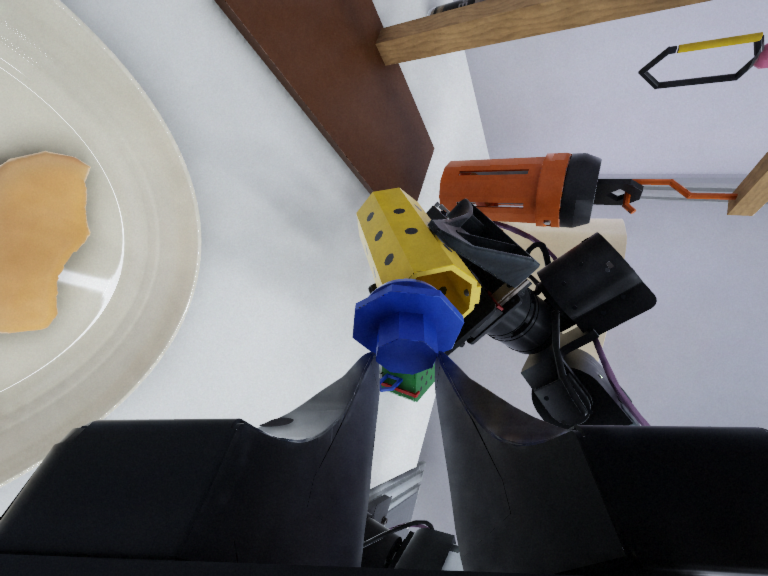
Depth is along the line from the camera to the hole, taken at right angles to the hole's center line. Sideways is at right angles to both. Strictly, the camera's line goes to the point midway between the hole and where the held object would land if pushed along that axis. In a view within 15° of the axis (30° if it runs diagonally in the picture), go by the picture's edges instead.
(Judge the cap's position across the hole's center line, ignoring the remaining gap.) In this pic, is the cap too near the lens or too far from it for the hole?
Too near
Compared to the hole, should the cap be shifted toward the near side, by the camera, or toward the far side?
Toward the far side, 14 mm.
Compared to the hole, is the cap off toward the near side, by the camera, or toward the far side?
Toward the near side, 14 mm.
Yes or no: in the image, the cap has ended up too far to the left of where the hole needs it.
Yes
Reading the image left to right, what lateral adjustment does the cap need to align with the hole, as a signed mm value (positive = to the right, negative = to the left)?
+12 mm
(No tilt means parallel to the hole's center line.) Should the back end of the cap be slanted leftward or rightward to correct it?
It should be slanted rightward.
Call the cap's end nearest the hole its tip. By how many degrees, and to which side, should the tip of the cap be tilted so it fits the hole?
16° to the left
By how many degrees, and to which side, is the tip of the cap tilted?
16° to the right
